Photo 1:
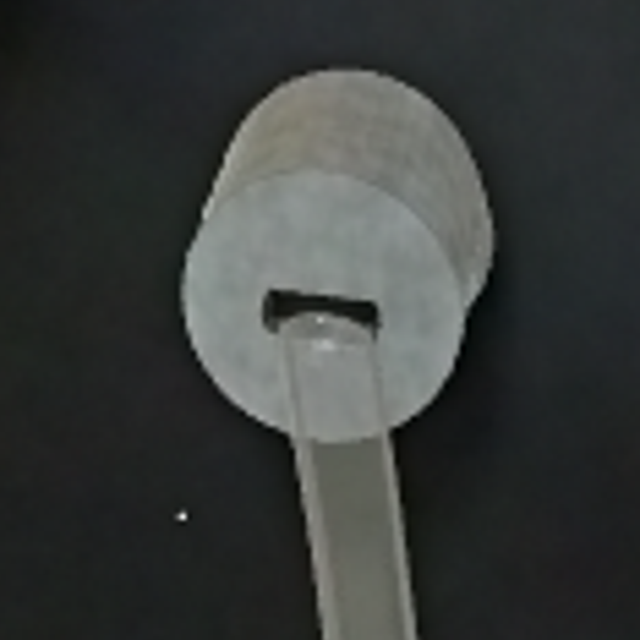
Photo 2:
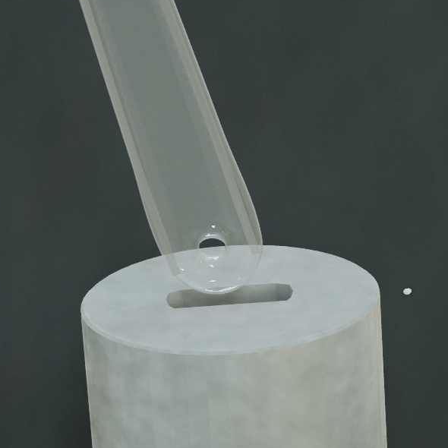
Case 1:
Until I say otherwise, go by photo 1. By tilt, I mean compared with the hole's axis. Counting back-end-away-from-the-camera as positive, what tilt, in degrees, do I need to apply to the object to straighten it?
14 degrees
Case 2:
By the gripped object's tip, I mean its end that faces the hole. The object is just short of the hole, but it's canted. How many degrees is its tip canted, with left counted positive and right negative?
+11°
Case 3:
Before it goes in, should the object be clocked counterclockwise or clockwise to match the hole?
counterclockwise
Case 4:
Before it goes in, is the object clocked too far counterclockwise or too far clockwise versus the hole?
clockwise
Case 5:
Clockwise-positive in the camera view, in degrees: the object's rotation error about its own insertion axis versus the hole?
3°
